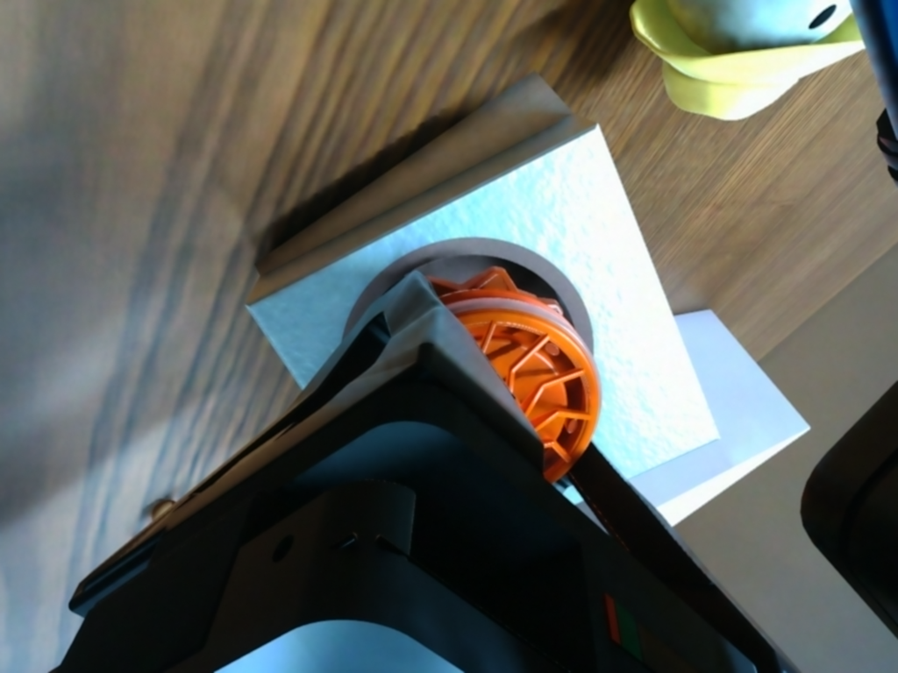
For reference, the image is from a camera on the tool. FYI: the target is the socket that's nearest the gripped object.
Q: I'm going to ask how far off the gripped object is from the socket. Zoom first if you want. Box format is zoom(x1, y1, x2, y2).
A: zoom(200, 40, 680, 520)
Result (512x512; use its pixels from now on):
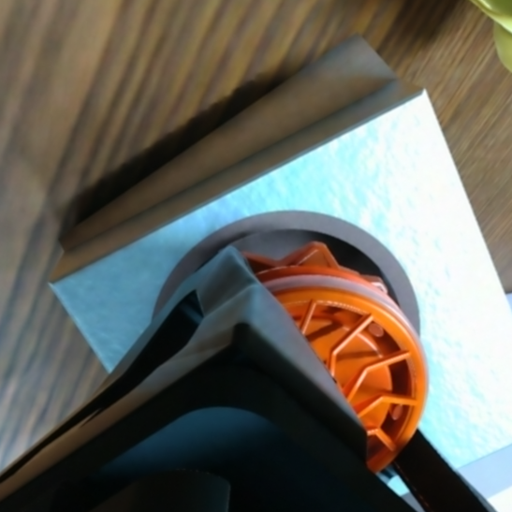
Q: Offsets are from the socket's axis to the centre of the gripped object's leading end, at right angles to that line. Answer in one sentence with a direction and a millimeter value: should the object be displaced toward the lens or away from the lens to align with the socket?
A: It should be displaced 2.8 mm away from the lens.
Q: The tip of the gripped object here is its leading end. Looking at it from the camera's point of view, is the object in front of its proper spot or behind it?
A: front
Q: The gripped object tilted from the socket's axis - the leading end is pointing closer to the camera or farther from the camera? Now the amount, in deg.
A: 4° closer
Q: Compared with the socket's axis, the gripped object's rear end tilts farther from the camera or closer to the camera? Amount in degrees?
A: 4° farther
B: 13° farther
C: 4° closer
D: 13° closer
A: A
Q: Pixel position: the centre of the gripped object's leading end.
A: [287, 345]
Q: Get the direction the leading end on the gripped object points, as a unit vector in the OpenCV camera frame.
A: [-0.12, -0.45, 0.88]
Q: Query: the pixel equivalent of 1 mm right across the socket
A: 4.2
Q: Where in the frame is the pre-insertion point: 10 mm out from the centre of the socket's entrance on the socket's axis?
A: [291, 361]
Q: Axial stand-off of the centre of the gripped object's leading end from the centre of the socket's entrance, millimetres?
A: 7.2 mm
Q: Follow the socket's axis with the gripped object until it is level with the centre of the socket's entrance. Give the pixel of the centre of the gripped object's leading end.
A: [283, 332]
